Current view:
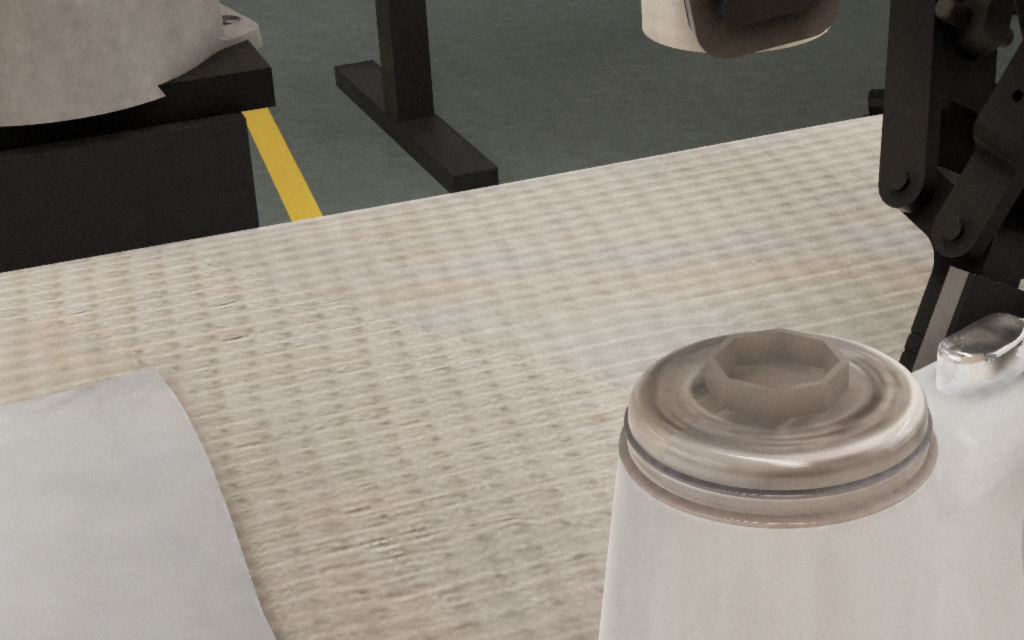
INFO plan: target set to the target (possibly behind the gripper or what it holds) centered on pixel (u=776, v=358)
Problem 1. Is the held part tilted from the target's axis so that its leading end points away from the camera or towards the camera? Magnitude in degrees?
1 degree away
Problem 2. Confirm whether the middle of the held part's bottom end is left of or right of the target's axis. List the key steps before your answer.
Leading end at (736, 23), target at (776, 358)
Gap along the axis ≈ 61.3 mm
Pushed straight on, it lands at (738, 363)
Its miss has a component of 38.6 px left
Scale that way ≈ 5.76 px/mm
Offset = 38.6 / 5.76 = 6.7 mm
So: Left
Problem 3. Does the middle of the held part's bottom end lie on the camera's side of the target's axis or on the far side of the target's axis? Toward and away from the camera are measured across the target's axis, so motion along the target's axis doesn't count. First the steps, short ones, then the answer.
Leading end at (736, 23), target at (776, 358)
Gap along the axis ≈ 61.3 mm
Pushed straight on, it lands at (738, 363)
Its miss has a component of 4.2 px towards the camera
Scale that way ≈ 2.58 px/mm
Offset = 4.2 / 2.58 = 1.6 mm
So: Camera's side
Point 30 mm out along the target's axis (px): (777, 199)
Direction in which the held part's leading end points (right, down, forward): [0.06, 0.89, 0.44]
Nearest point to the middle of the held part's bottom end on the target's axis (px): (778, 19)
